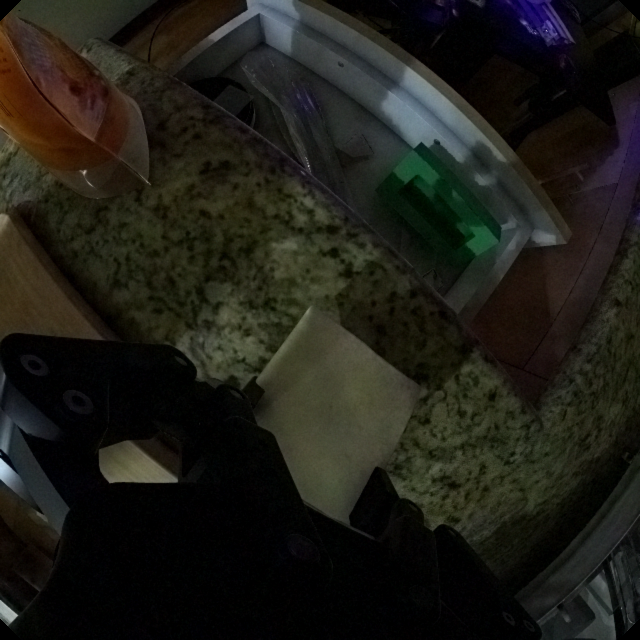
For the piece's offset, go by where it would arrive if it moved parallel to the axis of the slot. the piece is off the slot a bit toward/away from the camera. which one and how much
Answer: toward, 4.1 mm

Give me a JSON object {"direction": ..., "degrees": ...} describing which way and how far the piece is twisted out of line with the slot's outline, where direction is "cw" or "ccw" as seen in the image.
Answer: {"direction": "ccw", "degrees": 8}

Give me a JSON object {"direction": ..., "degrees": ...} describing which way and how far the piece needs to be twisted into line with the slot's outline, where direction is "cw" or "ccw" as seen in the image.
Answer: {"direction": "cw", "degrees": 8}

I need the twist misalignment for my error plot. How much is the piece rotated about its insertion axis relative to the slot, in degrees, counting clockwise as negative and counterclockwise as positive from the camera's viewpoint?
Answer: 8°
